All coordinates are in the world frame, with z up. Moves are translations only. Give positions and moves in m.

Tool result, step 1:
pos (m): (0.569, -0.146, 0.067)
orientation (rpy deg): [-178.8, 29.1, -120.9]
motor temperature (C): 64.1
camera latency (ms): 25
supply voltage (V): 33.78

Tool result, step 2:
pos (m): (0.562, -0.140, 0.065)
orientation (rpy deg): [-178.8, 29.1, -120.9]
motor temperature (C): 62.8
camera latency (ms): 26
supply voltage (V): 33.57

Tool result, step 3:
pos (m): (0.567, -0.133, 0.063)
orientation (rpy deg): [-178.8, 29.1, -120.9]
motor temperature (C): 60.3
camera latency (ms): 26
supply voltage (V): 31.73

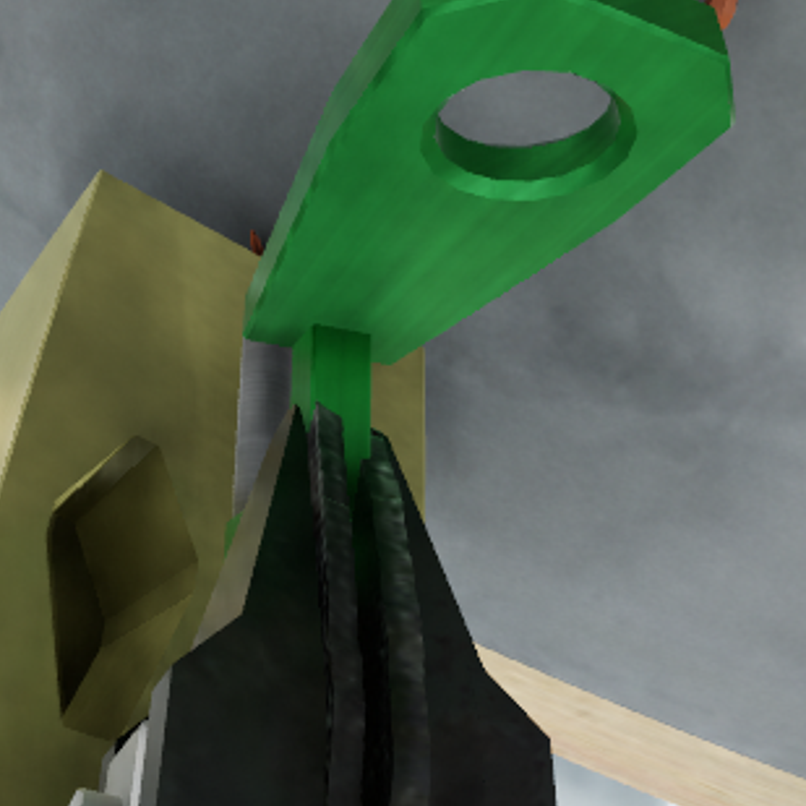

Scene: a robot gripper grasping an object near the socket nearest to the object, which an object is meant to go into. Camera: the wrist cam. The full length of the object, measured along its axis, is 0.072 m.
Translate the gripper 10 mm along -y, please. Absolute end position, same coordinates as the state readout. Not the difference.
(0.567, -0.143, 0.063)
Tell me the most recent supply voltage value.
31.73 V
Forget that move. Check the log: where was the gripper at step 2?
(0.562, -0.140, 0.065)
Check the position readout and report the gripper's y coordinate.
-0.133
